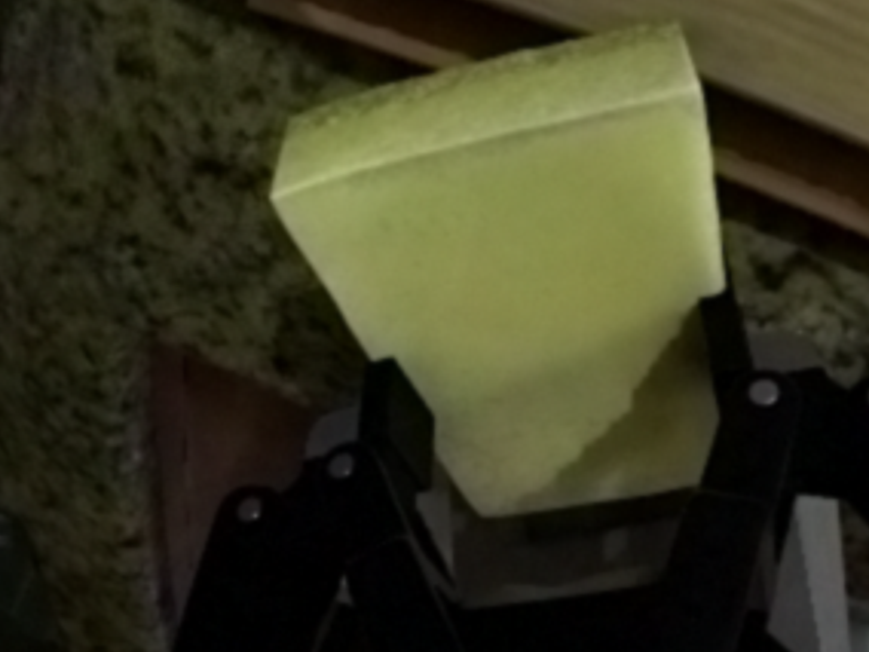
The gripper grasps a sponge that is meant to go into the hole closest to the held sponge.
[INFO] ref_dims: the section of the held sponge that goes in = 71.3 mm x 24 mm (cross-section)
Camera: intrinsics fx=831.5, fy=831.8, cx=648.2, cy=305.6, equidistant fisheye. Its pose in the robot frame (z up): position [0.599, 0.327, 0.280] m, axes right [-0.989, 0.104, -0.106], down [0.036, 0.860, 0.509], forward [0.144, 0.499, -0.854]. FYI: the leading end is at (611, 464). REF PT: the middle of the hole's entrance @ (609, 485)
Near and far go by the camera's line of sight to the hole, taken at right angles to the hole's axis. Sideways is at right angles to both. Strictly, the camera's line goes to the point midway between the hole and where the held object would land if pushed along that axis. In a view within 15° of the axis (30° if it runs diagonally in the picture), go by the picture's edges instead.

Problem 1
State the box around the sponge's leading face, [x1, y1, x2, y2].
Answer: [482, 401, 752, 525]

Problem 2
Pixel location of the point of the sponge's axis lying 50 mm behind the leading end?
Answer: (564, 348)

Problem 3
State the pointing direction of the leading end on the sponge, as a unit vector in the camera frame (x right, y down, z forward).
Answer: [0.16, 0.64, 0.76]

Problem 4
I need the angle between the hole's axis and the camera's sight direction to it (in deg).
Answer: 28°

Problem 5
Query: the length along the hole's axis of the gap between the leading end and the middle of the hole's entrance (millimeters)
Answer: 11.0 mm

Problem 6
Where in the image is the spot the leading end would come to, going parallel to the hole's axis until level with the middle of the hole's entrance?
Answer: (627, 474)

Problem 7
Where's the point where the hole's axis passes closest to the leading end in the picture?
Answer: (591, 476)

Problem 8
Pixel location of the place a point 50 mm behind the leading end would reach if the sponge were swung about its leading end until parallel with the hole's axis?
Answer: (511, 404)

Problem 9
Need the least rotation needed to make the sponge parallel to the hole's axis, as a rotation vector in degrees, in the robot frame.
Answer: [-14, 4, 12]

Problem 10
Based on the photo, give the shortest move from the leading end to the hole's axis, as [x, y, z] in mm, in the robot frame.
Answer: [5.2, 2.7, 1.7]

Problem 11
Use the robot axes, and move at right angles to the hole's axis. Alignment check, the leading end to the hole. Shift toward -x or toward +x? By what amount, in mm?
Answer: +x, 5.2 mm

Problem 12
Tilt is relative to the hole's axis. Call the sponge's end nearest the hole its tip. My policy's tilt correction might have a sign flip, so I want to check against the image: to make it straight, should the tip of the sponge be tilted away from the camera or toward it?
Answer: The tip should be tilted toward the camera.

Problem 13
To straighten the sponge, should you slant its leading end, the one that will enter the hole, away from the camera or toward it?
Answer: toward

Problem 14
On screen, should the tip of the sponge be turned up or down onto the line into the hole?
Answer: up

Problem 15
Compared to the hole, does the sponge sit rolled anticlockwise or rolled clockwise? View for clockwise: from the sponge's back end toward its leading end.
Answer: Anticlockwise

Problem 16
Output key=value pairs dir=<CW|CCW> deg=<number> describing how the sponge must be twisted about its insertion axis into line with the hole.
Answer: dir=CW deg=3

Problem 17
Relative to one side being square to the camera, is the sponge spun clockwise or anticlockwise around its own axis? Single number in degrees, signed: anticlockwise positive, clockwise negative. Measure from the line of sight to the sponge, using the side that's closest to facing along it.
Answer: -13

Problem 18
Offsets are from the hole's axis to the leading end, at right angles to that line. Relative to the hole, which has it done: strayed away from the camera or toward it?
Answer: toward

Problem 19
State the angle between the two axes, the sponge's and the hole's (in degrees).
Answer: 19°
